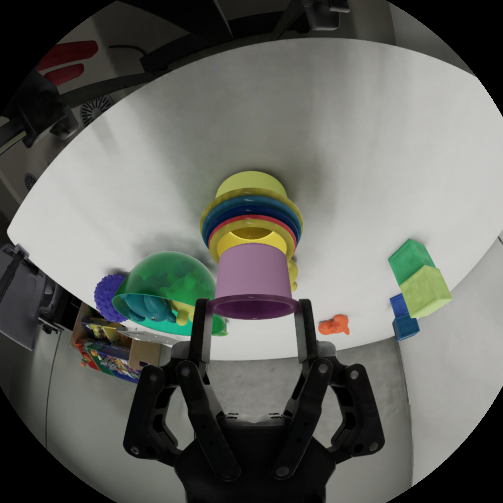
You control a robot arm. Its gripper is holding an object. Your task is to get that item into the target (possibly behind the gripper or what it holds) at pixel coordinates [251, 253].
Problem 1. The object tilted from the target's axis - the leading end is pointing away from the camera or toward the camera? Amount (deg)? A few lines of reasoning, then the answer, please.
If it were straight, the object would be seen about 53° from end-on
It's seen about 61° from end-on
Its rear end leans 61 - 53 = 8° away from the camera, so its leading end points toward the camera
So: Toward, 8 degrees

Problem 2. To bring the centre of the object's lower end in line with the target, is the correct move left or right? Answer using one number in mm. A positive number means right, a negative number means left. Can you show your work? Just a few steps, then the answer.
Leading end at (253, 259), target at (251, 253)
Gap along the axis ≈ 8.6 mm
Pushed straight in, it lands at (252, 249)
Its miss has a component of 1.1 px right
Scale that way ≈ 1.32 px/mm
Offset = 1.1 / 1.32 = 0.8 mm
So: -0.8

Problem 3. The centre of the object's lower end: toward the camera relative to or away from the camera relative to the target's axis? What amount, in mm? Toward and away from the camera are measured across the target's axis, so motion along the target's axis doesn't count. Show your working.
Leading end at (253, 259), target at (251, 253)
Gap along the axis ≈ 8.6 mm
Pushed straight in, it lands at (252, 249)
Its miss has a component of 3.6 px toward the camera
Scale that way ≈ 0.83 px/mm
Offset = 3.6 / 0.83 = 4.3 mm
So: Toward, 4.3 mm

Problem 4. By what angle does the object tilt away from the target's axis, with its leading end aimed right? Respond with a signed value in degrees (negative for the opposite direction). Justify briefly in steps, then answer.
Leading end at (253, 259)
30 mm back along its center line: (253, 299)
If it were straight, that would be at (253, 296)
The difference has a component of 0.1 px left
At about 1.55 px/mm, that's 0.1 / 1.55 = 0.1 mm
Its rear end leans asin(0.1 / 30) = 0° that way
So: 0

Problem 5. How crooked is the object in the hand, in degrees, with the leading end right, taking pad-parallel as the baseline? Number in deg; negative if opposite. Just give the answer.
0
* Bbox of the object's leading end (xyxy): [221, 241, 285, 272]
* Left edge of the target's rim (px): (216, 253)
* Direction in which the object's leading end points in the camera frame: [0.00, -0.86, 0.51]
